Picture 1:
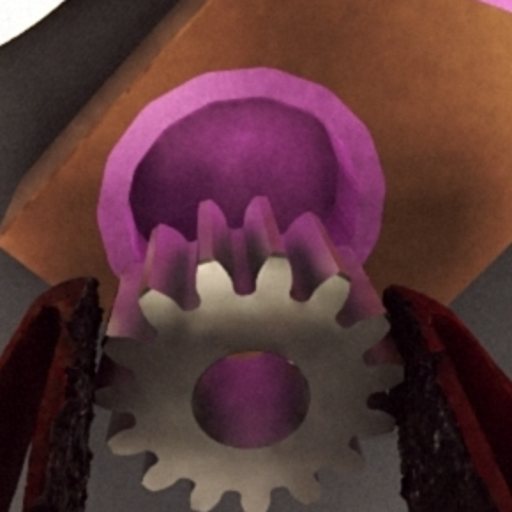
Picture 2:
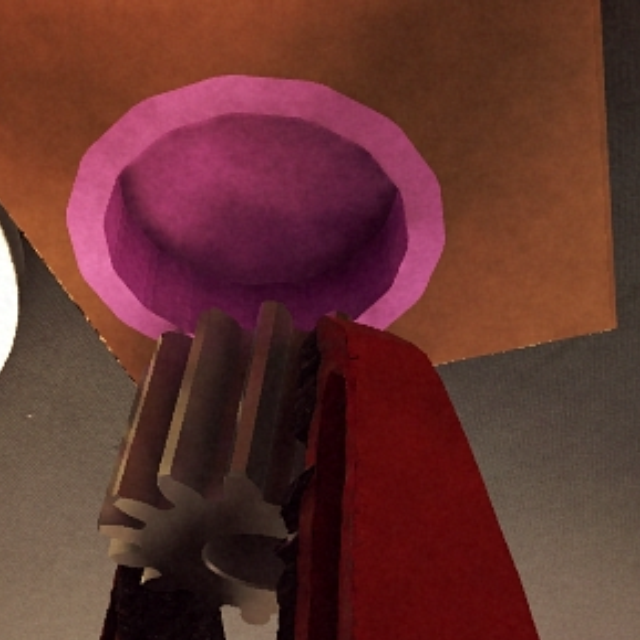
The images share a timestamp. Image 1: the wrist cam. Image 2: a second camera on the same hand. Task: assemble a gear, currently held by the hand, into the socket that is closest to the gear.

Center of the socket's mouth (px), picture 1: [245, 213]
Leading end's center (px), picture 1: [241, 318]
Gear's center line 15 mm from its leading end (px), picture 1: [246, 363]
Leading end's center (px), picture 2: [290, 401]
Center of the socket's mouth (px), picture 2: [256, 245]
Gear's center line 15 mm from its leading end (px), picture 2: [275, 492]
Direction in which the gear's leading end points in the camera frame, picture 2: [0.15, -0.80, 0.58]
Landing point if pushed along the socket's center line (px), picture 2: [290, 281]
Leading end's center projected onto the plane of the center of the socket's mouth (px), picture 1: [223, 252]

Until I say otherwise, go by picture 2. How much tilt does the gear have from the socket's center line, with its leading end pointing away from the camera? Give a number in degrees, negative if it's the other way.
-2

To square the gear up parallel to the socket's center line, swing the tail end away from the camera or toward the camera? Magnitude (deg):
2° toward

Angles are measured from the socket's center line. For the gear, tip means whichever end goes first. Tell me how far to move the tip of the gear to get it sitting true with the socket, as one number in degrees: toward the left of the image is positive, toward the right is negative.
7°

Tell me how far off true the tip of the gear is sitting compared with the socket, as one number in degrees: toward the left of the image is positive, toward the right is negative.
-7°

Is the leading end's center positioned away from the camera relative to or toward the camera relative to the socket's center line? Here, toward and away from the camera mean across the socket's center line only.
Away

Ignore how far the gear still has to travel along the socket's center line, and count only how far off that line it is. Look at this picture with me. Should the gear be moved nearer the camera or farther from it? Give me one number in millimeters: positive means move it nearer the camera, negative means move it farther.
+7.4 mm
